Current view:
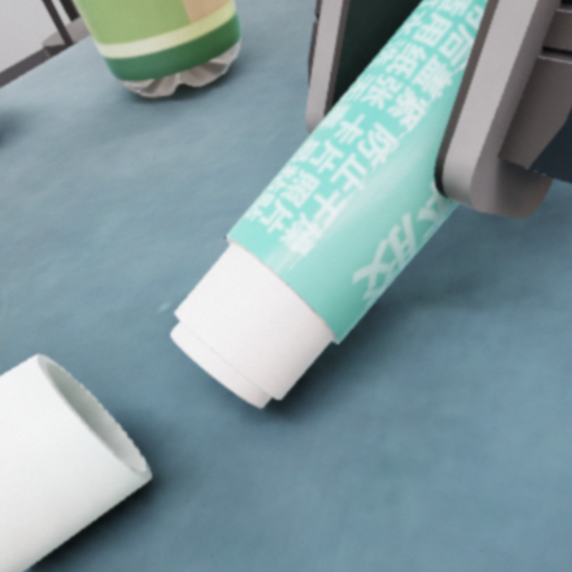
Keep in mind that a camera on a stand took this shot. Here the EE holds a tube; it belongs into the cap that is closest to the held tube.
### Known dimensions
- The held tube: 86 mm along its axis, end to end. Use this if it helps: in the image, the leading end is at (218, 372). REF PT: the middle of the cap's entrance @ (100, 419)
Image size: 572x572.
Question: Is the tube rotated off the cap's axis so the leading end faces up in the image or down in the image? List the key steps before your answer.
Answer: Leading end at (218, 372)
50 mm back along its center line: (416, 138)
If it were straight, that would be at (432, 226)
The difference has a component of 78.4 px up in the image
At about 6.08 px/mm, that's 78.4 / 6.08 = 12.9 mm
Its back end leans asin(12.9 / 50) = 15° that way, so its leading end points down in the image
So: down
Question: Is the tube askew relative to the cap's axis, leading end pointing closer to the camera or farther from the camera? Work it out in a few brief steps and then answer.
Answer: If it were straight, the tube would be seen about 95° from end-on
It's seen about 83° from end-on
Its back end leans 95 - 83 = 12° closer to the camera, so its leading end points farther from the camera
So: farther
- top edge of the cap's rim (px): (48, 362)
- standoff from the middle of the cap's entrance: 19.4 mm
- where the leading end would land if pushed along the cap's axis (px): (114, 443)
